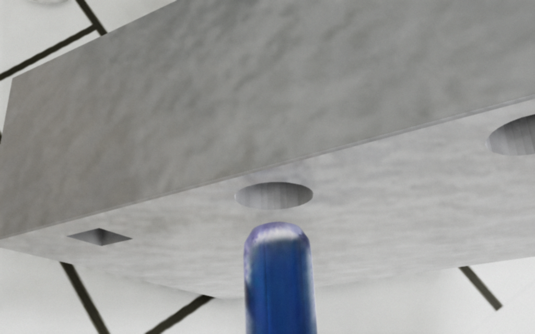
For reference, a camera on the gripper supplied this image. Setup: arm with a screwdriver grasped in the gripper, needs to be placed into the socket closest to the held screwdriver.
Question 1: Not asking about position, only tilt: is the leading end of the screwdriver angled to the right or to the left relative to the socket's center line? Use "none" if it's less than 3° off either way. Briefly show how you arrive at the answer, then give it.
Leading end at [276, 226]
20 mm back along its center line: [280, 319]
If it were straight, that would be at [279, 320]
The difference has a component of 1.3 px to the right
At about 4.94 px/mm, that's 1.3 / 4.94 = 0.3 mm
Its back end leans asin(0.3 / 20) = 1° that way, so its leading end points to the left
Answer: none
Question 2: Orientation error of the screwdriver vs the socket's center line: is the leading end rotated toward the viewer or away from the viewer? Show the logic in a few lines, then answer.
Leading end at [276, 226]
20 mm back along its center line: [280, 319]
If it were straight, that would be at [279, 320]
The difference has a component of 0.9 px toward the viewer
At about 0.68 px/mm, that's 0.9 / 0.68 = 1.3 mm
Its back end leans asin(1.3 / 20) = 4° that way, so its leading end points away from the viewer
Answer: away
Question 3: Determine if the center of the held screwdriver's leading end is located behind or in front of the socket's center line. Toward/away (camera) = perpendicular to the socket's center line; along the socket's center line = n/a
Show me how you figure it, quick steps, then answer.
Leading end at [276, 226], socket at [273, 196]
Gap along the axis ≈ 3.5 mm
Pushed straight in, it lands at [275, 211]
Its miss has a component of 14.4 px away from the viewer
Scale that way ≈ 1.57 px/mm
Offset = 14.4 / 1.57 = 9.2 mm
Answer: behind
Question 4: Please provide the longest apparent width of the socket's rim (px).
78
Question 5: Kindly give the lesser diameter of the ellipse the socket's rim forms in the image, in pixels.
28
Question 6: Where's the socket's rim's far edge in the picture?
[274, 209]
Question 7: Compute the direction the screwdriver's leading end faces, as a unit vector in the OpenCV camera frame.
[-0.04, -0.89, 0.46]
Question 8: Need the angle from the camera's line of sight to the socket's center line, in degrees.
70
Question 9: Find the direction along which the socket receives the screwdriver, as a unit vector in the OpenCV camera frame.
[-0.03, -0.92, 0.40]
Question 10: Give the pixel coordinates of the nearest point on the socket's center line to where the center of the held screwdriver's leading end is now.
[274, 213]
